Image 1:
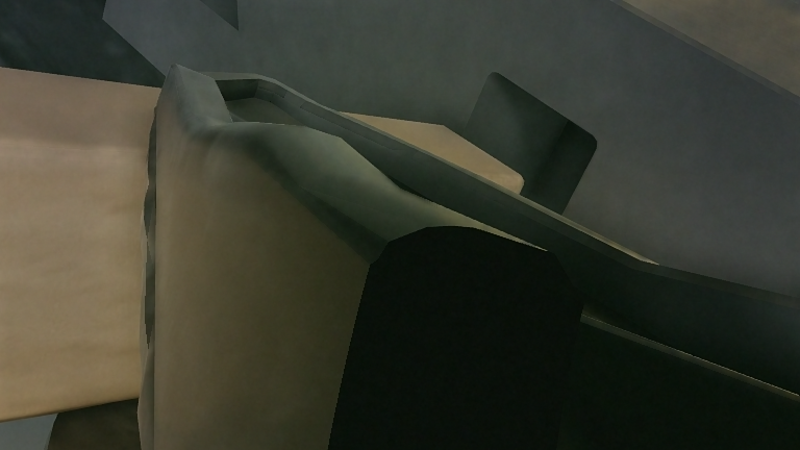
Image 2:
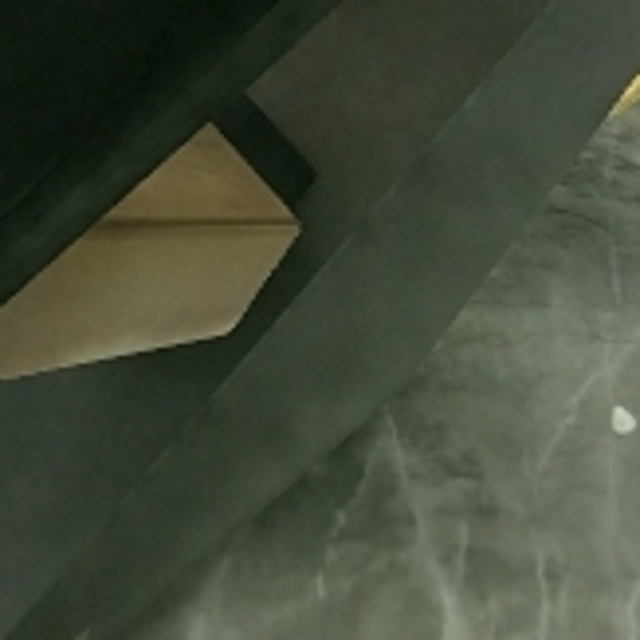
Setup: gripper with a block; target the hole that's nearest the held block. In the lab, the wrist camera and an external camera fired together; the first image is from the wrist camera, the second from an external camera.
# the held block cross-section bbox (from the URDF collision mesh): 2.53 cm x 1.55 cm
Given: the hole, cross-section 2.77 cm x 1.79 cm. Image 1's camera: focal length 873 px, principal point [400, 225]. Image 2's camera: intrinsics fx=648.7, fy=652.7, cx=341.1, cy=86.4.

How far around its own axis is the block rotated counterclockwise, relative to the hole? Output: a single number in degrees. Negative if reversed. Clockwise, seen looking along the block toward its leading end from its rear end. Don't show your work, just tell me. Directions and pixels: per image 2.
4

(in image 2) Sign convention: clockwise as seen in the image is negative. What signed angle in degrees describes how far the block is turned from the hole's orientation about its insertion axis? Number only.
4

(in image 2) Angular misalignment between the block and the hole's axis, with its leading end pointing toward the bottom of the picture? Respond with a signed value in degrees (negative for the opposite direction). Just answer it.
1

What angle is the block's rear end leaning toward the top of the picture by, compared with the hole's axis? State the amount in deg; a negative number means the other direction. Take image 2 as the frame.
1

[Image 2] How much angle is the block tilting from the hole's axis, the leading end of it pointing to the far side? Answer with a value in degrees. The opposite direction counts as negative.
-7

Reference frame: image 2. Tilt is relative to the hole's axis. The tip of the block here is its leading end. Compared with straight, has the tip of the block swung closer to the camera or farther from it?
closer

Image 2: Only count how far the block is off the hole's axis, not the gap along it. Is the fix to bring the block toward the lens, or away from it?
Away from the lens, 3.8 mm.
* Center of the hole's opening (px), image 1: [498, 198]
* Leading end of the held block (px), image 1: [446, 236]
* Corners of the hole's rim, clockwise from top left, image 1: [491, 68], [600, 140], [504, 323], [413, 245]
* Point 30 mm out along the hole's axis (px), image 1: [327, 226]
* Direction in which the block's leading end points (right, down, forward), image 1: [0.67, 0.00, 0.74]
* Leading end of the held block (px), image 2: [207, 204]
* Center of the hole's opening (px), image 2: [207, 151]
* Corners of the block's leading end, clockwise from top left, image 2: [185, 89], [308, 225], [232, 336], [126, 187]
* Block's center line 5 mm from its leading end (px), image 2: [174, 203]
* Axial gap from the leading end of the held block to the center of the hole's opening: 4.1 mm
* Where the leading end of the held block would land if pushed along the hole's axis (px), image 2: [228, 204]
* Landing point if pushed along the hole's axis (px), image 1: [465, 232]
